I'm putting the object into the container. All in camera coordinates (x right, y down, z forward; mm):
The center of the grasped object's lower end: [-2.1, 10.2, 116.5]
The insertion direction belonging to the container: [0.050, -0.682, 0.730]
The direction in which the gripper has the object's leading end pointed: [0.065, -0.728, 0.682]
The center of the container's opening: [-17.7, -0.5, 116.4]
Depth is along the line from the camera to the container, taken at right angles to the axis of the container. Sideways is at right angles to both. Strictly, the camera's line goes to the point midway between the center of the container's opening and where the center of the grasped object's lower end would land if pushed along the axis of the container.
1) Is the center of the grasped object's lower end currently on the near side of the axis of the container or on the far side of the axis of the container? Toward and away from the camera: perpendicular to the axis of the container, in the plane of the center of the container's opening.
far side

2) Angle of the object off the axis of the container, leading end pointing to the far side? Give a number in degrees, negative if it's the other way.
-4

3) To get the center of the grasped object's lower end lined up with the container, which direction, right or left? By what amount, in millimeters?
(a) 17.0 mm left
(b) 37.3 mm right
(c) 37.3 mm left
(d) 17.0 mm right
a
